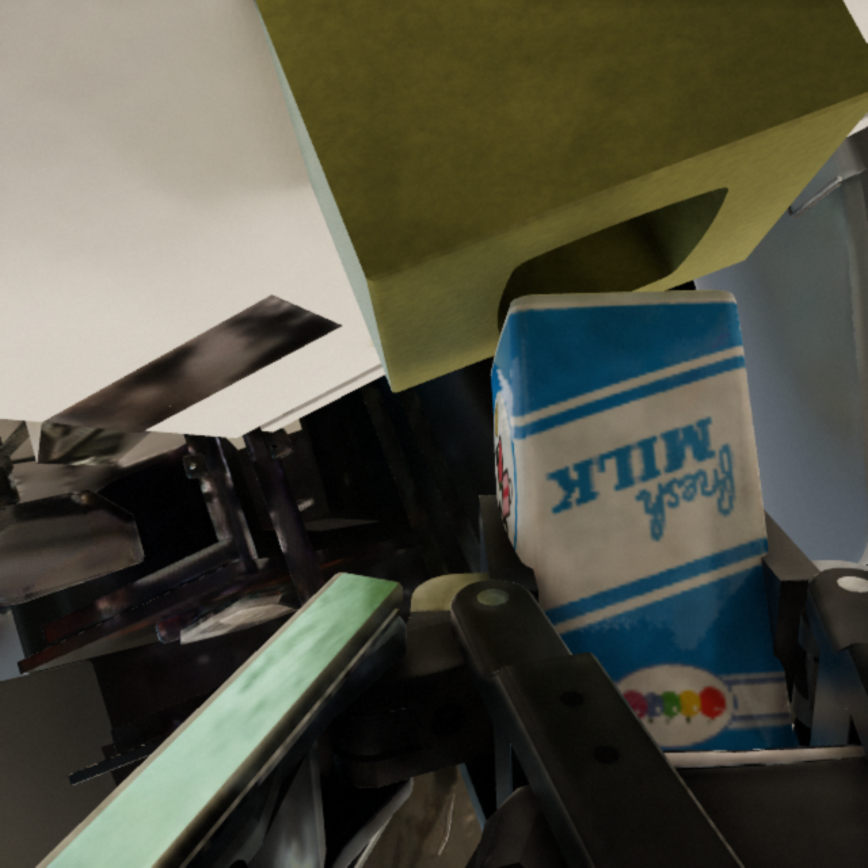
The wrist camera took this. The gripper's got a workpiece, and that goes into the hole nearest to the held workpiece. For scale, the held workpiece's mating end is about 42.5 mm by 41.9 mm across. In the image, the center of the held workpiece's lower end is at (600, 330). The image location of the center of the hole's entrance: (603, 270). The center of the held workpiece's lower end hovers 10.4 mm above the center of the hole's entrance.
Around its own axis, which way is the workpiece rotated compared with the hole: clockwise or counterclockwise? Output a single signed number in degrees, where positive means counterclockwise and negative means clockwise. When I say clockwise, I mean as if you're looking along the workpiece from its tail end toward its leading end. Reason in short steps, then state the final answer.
Across its leading end, its midline runs from (498, 334) to (701, 327)
Matched to the hole, that would run from (498, 335) to (702, 325)
So it's rolled about 2° clockwise
Final answer: -2
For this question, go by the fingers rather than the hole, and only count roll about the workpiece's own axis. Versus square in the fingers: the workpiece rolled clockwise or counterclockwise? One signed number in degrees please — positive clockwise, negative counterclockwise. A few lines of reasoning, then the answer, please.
Across its leading end, its midline runs from (498, 334) to (701, 327)
Square in the fingers, that would run from (498, 335) to (702, 326)
So it's rolled about 2° clockwise
Final answer: 2
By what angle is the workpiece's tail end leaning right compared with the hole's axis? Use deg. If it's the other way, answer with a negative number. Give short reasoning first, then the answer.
Leading end at (600, 330)
50 mm back along its center line: (625, 602)
If it were straight, that would be at (713, 583)
The difference has a component of 86.3 px left
At about 5.8 px/mm, that's 86.3 / 5.8 = 14.9 mm
Its tail end leans asin(14.9 / 50) = 17° that way, so its leading end points right
Final answer: -17
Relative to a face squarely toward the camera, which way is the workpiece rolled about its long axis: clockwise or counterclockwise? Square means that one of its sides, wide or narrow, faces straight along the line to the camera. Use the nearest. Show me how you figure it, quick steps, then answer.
Across its leading end, its midline runs from (498, 334) to (701, 327)
Square to the camera, that would run from (499, 342) to (706, 319)
So it's rolled about 13° clockwise
Final answer: Clockwise
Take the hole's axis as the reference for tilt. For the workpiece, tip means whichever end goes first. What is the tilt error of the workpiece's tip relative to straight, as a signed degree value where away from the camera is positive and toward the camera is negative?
+8°
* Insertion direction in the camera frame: [-0.36, -0.91, 0.19]
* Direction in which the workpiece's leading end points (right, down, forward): [-0.04, -0.97, 0.25]
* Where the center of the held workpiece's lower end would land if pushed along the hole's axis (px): (578, 281)
